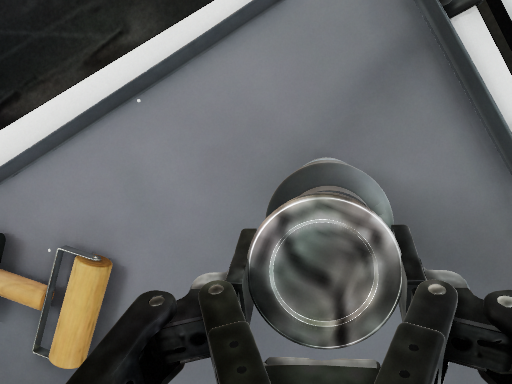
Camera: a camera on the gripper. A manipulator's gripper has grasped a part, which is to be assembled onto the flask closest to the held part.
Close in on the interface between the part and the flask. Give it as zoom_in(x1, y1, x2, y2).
zoom_in(240, 150, 460, 370)
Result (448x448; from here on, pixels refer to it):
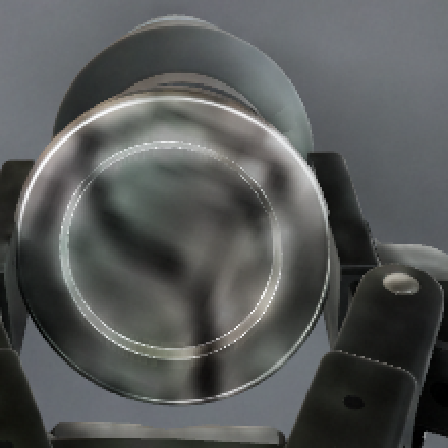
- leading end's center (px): [169, 226]
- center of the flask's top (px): [181, 187]
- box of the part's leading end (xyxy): [31, 86, 314, 364]
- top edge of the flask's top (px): [182, 81]
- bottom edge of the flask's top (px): [179, 292]
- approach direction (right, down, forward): [0.15, -0.09, 0.99]
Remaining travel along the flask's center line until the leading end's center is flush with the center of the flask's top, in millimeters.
Unclear from nearly end-on: roughly 24 to 46 mm. A look from the side would settle it.
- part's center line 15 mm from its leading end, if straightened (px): [169, 245]
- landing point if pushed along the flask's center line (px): [170, 197]
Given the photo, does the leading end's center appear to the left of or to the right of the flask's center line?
left
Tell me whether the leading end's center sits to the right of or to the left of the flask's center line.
left
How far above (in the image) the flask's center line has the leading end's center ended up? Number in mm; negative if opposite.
-2
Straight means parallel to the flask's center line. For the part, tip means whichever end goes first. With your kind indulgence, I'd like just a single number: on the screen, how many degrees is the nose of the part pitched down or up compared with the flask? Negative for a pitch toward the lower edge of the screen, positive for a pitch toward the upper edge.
-3°
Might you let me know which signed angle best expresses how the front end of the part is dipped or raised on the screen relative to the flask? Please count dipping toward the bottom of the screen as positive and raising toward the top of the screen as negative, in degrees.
+3°
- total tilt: 3 degrees
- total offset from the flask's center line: 3 mm
